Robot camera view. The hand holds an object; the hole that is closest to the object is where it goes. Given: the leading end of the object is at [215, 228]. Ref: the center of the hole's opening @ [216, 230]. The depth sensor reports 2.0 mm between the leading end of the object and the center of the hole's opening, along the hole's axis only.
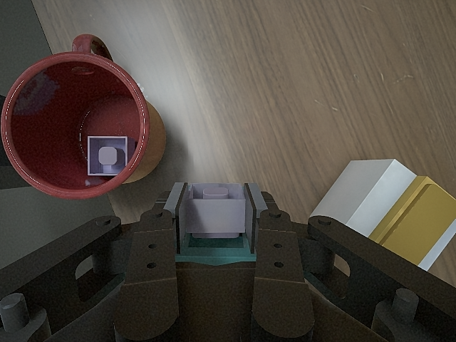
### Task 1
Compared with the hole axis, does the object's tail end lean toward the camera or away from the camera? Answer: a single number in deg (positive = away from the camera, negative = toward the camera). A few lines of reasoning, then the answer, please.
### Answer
If it were straight, the object would be seen about 60° from end-on
It's seen about 65° from end-on
Its tail end leans 65 - 60 = 5° away from the camera, so its leading end points toward the camera
=> 5
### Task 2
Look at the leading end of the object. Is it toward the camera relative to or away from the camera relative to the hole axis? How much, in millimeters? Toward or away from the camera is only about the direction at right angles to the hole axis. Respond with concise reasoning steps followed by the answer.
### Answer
Leading end at [215, 228], hole at [216, 230]
Gap along the axis ≈ 2.0 mm
Pushed straight in, it lands at [215, 231]
Its miss has a component of 0.3 px toward the camera
Scale that way ≈ 0.85 px/mm
Offset = 0.3 / 0.85 = 0.4 mm
=> toward, 0.4 mm
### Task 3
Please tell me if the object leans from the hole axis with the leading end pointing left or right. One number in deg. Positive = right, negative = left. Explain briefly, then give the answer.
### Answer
Leading end at [215, 228]
20 mm back along its center line: [216, 196]
If it were straight, that would be at [216, 197]
The difference has a component of 0.3 px left
At about 1.71 px/mm, that's 0.3 / 1.71 = 0.2 mm
Its tail end leans asin(0.2 / 20) = 1° that way, so its leading end points right
=> 1
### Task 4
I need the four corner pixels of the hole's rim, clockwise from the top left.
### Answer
[190, 216], [243, 217], [247, 248], [182, 247]
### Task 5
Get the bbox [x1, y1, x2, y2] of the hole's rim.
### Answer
[182, 216, 247, 248]
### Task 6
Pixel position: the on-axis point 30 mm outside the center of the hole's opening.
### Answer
[216, 184]
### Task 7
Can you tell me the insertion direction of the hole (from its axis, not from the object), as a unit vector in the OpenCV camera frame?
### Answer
[-0.03, 0.95, 0.30]
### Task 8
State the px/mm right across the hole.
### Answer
1.6
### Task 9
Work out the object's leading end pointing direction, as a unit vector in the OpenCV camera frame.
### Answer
[-0.02, 0.97, 0.23]
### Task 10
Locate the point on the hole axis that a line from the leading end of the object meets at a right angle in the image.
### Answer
[216, 227]
